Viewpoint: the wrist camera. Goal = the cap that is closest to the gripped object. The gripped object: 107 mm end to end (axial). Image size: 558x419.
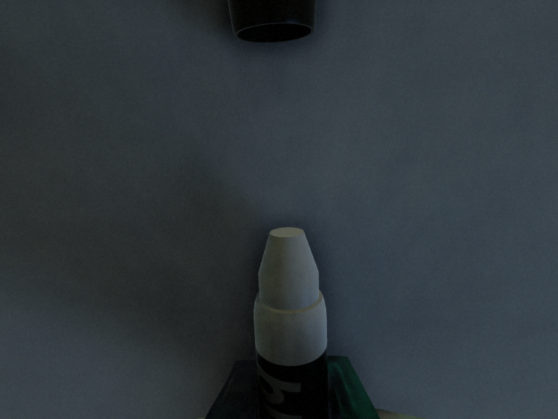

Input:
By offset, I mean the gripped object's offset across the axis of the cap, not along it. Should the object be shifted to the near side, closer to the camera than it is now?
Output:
No

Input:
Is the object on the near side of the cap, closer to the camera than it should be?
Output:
Yes

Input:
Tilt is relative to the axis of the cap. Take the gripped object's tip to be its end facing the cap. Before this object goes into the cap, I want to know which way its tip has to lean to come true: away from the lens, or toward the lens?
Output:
Toward the lens
